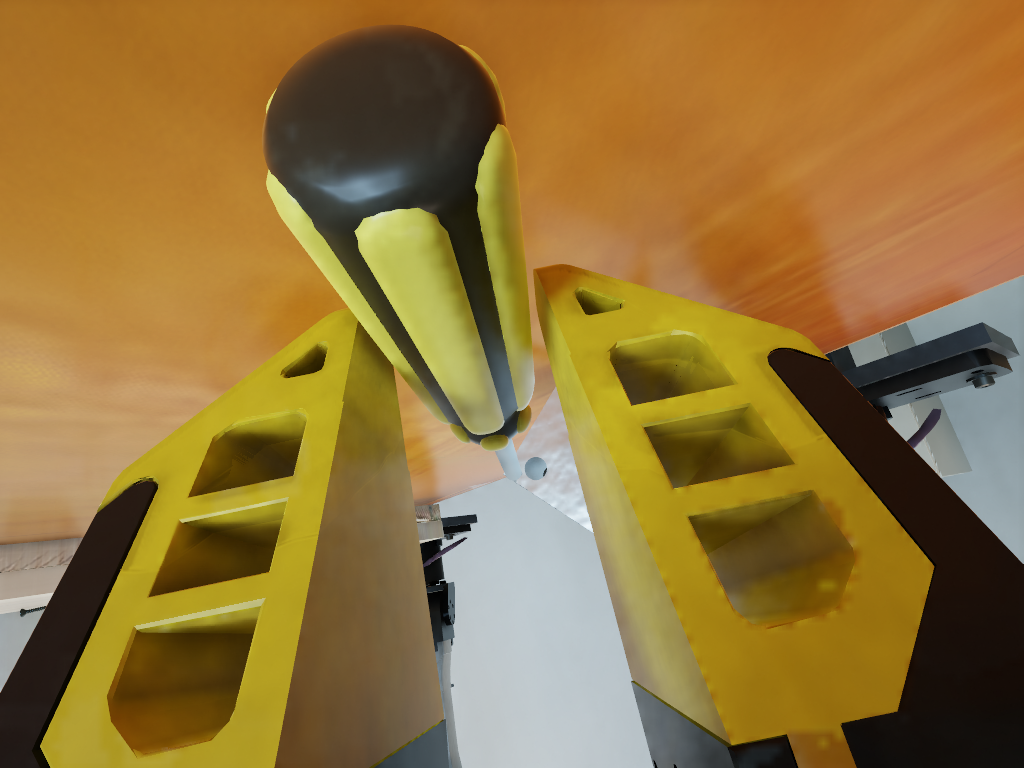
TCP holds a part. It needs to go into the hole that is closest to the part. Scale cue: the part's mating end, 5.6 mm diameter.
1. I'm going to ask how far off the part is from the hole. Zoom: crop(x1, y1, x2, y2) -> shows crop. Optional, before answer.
crop(460, 420, 570, 530)
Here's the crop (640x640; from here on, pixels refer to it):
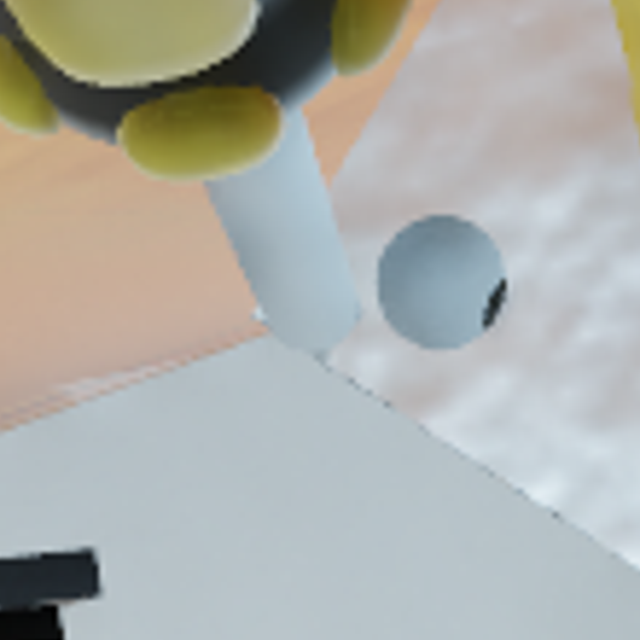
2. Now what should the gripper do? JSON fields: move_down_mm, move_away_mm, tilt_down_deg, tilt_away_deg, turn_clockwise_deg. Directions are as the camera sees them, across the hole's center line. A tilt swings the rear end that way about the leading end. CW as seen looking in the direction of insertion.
{"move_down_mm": -6.4, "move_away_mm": 2.8, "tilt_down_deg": 9, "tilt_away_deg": 10, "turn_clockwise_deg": 0}
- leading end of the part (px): (326, 345)
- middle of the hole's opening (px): (440, 282)
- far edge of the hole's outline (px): (379, 260)
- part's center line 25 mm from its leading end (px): (294, 262)
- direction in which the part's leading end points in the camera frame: [0.08, 0.34, 0.94]
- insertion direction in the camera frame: [0.29, 0.25, 0.92]
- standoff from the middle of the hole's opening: 0.0297 m
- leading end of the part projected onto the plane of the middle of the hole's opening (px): (447, 382)
